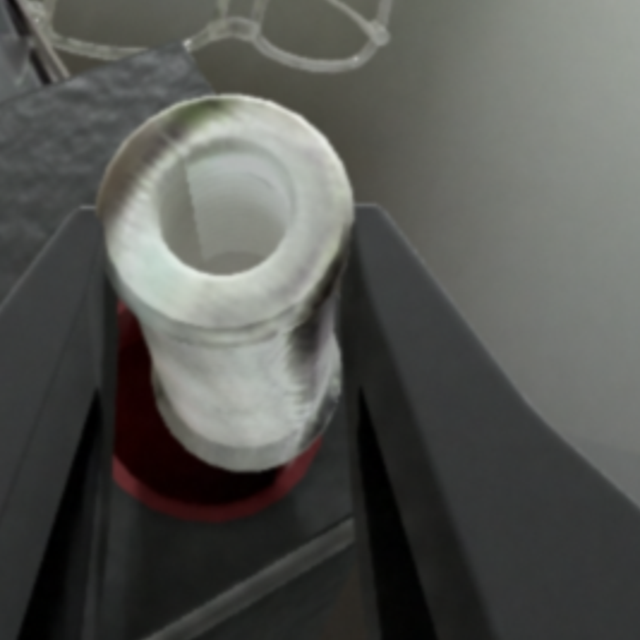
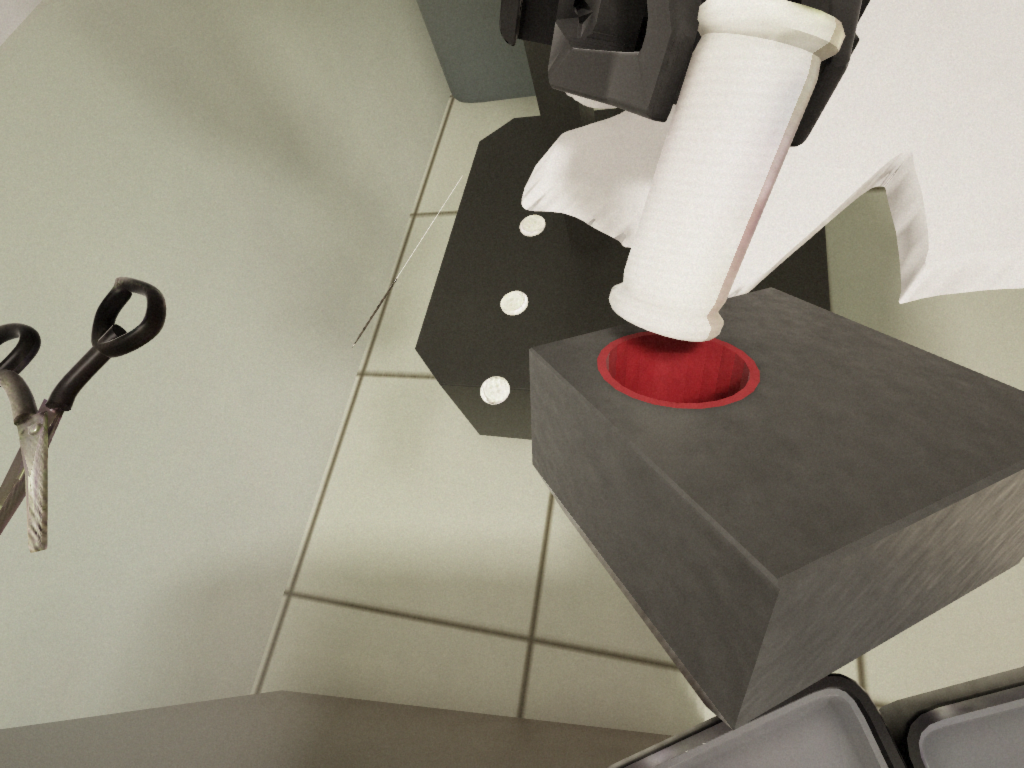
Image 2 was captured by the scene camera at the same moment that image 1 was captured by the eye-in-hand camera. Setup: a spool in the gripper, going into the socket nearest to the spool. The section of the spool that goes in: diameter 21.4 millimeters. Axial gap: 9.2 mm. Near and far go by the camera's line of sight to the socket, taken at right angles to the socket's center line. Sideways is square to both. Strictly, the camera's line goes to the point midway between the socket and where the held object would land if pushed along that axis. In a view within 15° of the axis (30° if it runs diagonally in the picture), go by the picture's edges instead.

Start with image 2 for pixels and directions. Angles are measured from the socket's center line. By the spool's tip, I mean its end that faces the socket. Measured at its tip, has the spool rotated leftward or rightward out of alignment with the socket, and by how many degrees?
Leftward, 13°

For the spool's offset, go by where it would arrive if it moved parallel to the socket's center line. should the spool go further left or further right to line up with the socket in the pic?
further right

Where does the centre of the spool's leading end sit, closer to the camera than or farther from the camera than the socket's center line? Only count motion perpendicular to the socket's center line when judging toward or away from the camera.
farther

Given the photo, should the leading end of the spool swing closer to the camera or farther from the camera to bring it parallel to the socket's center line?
farther

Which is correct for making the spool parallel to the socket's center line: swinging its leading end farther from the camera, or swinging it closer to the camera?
farther
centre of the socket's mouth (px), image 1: (203, 386)
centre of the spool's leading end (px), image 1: (247, 373)
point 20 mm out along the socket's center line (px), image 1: (236, 322)
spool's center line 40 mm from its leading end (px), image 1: (224, 251)
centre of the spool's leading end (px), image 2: (661, 318)
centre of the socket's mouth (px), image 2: (675, 364)
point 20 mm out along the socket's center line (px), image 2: (688, 267)
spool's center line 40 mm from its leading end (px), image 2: (748, 86)
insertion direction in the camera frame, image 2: [0.04, 0.85, 0.52]
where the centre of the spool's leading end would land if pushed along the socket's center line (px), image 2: (657, 360)
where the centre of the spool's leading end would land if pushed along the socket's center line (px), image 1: (231, 401)

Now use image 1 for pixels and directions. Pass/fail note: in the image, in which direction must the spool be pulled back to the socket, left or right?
Left

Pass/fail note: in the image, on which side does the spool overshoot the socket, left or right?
Right
